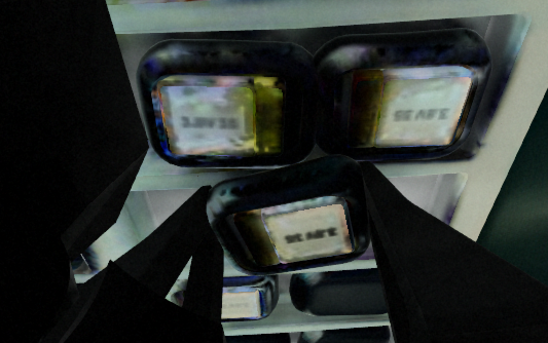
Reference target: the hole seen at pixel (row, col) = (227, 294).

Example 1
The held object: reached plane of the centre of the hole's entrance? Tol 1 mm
no

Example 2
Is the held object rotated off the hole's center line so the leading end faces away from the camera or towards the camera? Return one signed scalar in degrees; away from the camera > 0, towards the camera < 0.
2

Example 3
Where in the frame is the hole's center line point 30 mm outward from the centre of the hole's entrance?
(298, 301)

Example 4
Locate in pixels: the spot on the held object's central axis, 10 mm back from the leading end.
(290, 228)

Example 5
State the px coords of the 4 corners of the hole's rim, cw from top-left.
(113, 192), (467, 173), (437, 255), (153, 272)

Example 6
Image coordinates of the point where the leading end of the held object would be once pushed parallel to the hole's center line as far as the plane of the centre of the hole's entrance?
(289, 188)

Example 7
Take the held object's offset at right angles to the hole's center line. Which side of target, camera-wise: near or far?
Near.

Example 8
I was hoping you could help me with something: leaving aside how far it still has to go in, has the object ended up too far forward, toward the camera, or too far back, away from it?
forward

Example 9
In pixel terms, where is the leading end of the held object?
(289, 204)

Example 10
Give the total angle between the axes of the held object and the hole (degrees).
2°

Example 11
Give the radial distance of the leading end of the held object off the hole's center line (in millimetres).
22.0 mm
